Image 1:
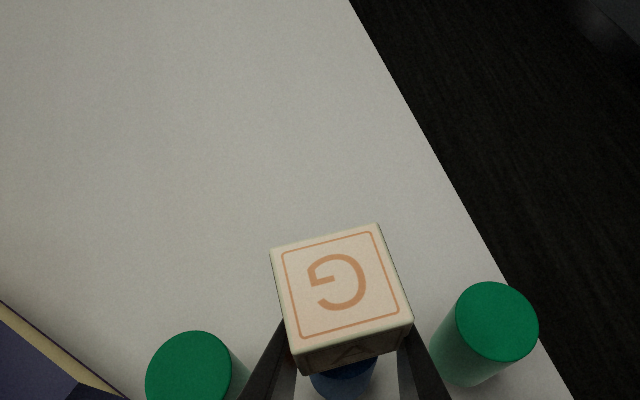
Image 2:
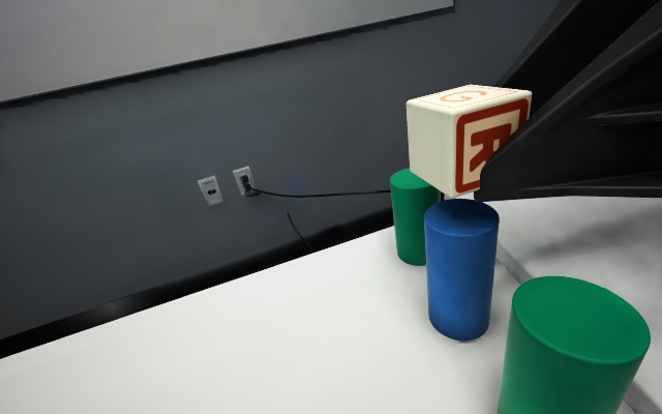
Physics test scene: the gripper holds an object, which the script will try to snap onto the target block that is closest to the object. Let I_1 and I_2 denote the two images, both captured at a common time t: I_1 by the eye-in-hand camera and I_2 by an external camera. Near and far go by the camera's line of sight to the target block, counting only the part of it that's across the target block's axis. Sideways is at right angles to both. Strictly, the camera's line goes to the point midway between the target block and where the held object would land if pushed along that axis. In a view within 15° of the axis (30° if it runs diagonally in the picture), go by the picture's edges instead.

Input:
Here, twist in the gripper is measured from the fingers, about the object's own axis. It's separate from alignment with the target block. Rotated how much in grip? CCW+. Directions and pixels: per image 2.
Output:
+18°
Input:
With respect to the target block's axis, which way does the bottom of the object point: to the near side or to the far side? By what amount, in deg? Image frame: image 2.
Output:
Near side, 1°
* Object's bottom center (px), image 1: x=339, y=316
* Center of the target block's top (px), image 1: x=339, y=333
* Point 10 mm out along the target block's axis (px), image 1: x=339, y=325
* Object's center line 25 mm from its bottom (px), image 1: x=340, y=287
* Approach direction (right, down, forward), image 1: [0.04, 0.52, 0.85]
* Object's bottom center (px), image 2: x=460, y=174
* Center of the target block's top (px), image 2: x=460, y=214
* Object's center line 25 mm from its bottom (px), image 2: x=461, y=108
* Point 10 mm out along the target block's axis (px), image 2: x=460, y=193
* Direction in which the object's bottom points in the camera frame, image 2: [0.19, 0.86, 0.47]
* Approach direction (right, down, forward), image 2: [0.18, 0.86, 0.48]
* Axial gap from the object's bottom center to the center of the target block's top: 18 mm
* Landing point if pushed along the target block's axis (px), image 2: x=459, y=215
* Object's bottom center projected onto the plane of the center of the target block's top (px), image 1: x=339, y=332
